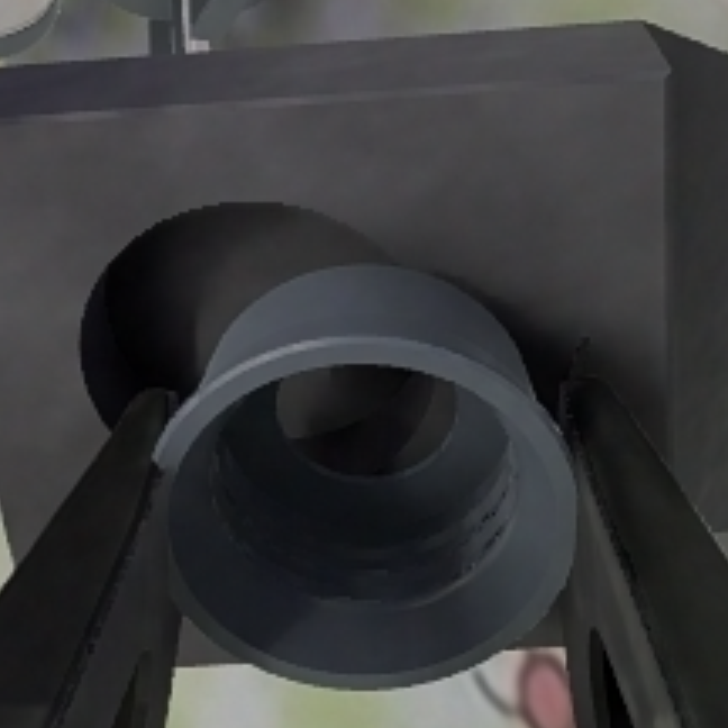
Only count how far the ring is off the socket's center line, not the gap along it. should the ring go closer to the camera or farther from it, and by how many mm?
closer to the camera, 2 mm
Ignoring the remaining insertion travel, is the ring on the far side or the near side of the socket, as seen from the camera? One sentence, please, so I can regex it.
It is on the far side.
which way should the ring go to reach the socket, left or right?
left
